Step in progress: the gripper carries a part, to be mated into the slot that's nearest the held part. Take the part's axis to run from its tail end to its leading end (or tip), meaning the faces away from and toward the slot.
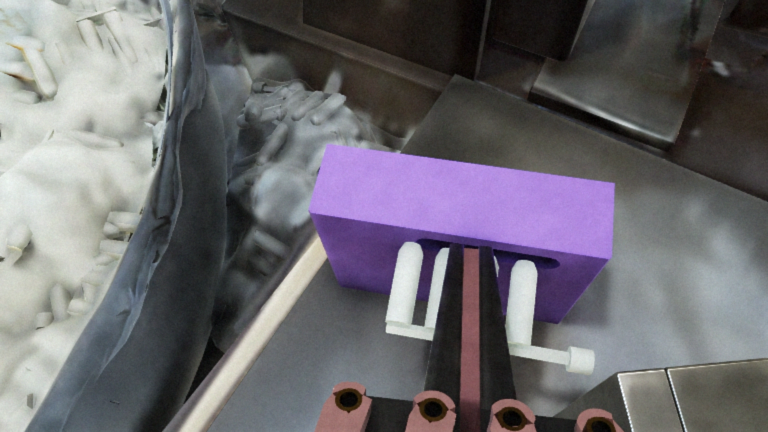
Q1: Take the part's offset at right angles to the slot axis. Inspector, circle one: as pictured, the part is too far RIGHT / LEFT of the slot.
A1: Left
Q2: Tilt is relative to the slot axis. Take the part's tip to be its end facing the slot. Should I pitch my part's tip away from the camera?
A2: Yes.
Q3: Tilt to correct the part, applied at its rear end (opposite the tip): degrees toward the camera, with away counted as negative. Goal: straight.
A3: 3°
